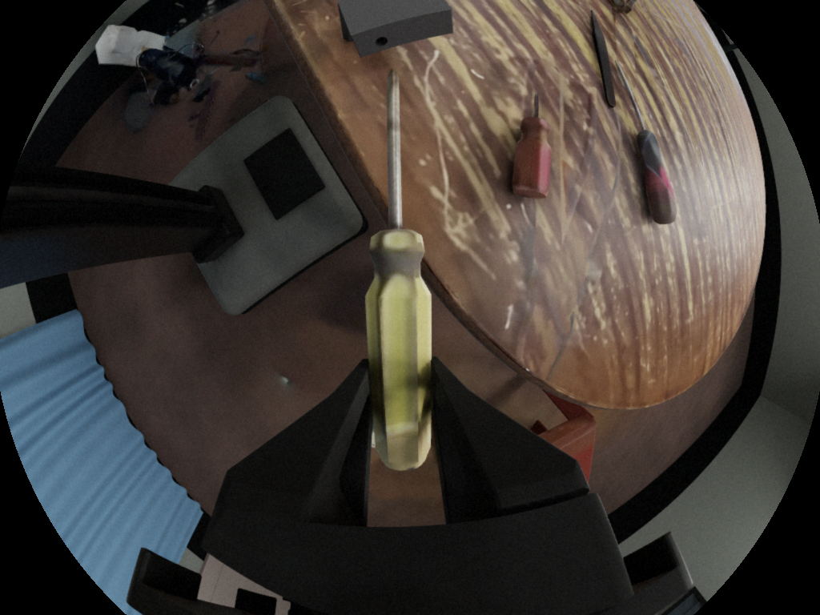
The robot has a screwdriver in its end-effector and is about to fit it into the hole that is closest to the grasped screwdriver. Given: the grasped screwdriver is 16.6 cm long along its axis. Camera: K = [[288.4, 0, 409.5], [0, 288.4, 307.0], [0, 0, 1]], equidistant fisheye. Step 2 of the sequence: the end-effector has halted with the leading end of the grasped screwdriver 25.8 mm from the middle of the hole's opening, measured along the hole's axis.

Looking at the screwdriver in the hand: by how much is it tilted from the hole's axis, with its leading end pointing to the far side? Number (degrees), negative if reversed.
-8.3

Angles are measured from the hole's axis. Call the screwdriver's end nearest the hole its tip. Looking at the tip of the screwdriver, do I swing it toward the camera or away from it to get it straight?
Away

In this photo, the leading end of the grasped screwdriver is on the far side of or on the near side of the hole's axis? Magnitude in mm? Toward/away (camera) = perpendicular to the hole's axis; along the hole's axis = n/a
Near side, 2 mm

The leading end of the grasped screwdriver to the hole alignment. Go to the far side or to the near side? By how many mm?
Far side, 2 mm

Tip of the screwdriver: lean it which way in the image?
Left

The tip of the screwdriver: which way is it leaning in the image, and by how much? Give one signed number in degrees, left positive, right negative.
-17.2°

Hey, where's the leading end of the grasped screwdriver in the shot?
(392, 69)

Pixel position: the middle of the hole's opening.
(381, 41)

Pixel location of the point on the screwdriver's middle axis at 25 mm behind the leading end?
(393, 118)

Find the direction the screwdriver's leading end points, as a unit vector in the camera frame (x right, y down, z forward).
[-0.02, -0.99, -0.17]

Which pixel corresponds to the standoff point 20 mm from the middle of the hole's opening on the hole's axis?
(392, 64)

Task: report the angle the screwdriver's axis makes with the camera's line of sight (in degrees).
52.3°

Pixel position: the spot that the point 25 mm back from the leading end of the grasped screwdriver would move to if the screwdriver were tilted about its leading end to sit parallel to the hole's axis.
(410, 108)

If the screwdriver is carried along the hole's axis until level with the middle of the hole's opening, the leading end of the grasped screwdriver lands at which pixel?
(378, 38)
